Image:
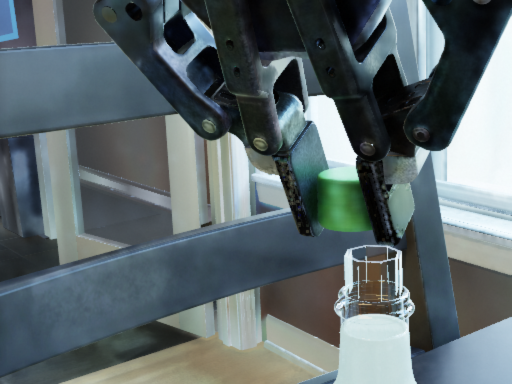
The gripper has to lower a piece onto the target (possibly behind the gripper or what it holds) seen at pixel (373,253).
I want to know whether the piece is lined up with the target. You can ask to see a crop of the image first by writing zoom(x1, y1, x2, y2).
zoom(280, 170, 430, 320)
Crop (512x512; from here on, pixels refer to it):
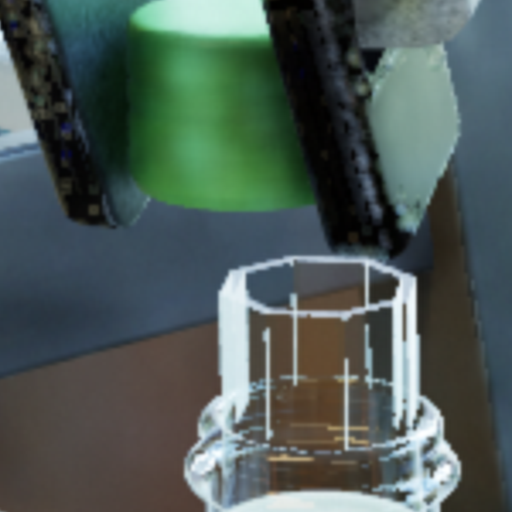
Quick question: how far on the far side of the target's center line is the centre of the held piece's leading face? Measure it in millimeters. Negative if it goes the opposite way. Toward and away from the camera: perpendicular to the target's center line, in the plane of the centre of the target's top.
5.0
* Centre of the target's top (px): (317, 285)
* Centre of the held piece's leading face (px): (252, 177)
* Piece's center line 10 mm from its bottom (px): (249, 83)
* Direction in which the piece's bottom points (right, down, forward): [0.06, 0.97, 0.23]
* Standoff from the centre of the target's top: 10.2 mm
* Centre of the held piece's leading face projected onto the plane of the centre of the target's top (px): (254, 271)
